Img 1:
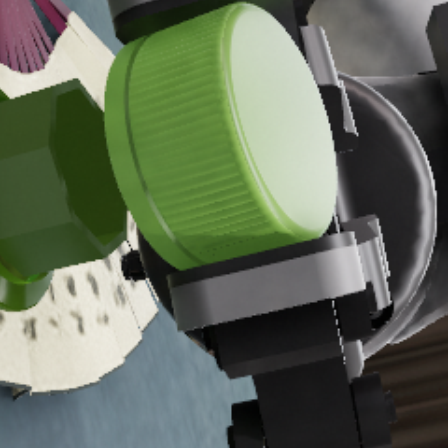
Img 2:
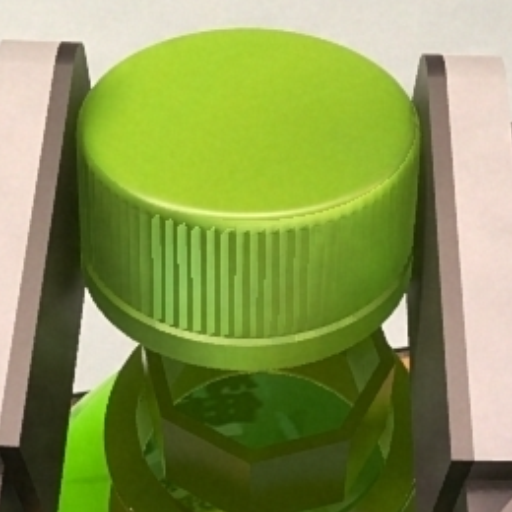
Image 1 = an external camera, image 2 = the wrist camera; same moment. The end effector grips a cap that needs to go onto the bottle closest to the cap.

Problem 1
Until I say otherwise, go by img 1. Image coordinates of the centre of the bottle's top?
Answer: (91, 165)

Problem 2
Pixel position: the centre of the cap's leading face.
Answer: (175, 155)

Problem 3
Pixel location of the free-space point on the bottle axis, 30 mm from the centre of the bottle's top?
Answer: (310, 101)

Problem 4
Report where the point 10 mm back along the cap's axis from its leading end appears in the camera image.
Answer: (244, 132)

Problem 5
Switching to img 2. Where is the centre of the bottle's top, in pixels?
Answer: (267, 348)

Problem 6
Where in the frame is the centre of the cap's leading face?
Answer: (247, 252)

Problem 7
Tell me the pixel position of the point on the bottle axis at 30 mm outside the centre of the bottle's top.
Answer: (274, 142)

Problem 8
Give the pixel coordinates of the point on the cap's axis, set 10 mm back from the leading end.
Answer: (248, 165)

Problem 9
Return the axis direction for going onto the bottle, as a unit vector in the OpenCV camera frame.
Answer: [-0.03, 0.69, 0.72]

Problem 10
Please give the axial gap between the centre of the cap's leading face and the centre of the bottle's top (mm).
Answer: 12.2

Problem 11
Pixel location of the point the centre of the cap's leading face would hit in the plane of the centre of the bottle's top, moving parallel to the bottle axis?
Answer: (246, 327)

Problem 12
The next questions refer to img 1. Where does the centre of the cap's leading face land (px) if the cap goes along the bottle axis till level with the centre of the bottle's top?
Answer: (88, 179)

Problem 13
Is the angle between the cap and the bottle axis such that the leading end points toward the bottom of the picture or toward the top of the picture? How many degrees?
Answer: 2° down

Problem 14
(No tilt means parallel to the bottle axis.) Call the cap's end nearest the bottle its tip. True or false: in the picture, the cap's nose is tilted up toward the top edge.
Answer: False

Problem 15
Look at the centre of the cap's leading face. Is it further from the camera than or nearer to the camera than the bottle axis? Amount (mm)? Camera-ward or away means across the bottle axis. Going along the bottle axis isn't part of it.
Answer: 2.7 mm nearer

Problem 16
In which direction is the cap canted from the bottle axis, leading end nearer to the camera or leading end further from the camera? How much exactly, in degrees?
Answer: 12° further

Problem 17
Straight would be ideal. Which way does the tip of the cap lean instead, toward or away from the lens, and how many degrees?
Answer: Away from the lens, 12°
